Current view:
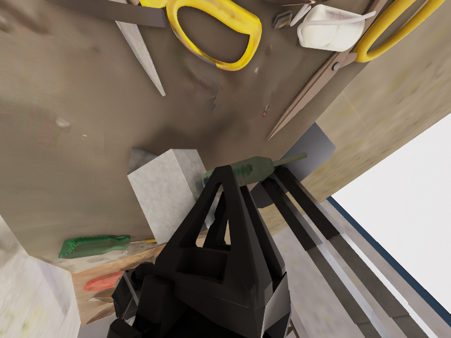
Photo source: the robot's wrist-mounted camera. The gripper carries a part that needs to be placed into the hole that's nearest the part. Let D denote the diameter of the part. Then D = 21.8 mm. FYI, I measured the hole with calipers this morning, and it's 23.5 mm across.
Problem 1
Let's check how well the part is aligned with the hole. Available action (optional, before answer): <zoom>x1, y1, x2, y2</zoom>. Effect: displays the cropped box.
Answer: <zoom>170, 120, 320, 270</zoom>
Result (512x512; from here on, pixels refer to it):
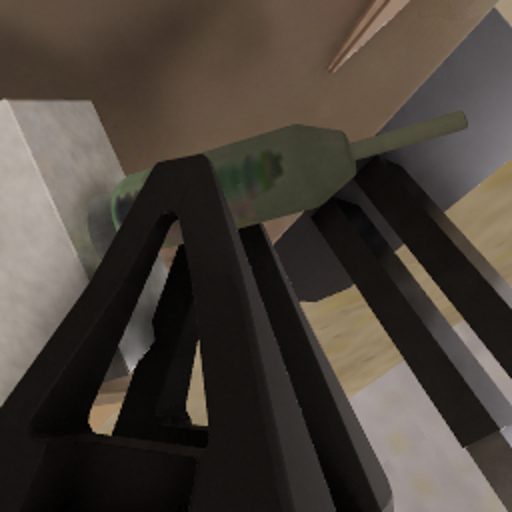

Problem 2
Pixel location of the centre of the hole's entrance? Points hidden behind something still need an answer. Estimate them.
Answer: (115, 234)

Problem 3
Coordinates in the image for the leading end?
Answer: (132, 215)

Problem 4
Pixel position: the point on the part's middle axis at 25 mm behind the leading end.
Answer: (213, 192)

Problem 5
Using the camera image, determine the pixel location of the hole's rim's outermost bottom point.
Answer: (132, 275)

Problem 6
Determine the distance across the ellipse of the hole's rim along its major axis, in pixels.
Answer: 87

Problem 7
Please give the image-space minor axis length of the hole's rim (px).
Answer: 46

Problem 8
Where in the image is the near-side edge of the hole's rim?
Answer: (92, 245)

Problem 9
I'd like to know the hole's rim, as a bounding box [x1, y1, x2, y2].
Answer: [87, 194, 140, 277]

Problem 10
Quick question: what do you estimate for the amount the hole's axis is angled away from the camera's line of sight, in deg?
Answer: 59

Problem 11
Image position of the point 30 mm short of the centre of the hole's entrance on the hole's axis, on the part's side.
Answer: (211, 193)

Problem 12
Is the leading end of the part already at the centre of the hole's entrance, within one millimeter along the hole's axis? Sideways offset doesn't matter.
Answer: No

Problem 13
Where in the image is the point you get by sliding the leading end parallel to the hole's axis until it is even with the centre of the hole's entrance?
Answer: (117, 222)

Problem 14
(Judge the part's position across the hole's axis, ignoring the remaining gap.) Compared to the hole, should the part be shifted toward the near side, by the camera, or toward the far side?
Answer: Toward the near side, 3.2 mm.

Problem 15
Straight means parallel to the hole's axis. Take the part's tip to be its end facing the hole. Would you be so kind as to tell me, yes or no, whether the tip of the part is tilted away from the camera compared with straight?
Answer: Yes

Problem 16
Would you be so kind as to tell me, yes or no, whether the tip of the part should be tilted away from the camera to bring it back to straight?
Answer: No

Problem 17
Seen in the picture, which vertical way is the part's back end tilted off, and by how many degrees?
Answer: Down, 6°

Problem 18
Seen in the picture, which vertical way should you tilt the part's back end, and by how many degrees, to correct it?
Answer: Up, 6°
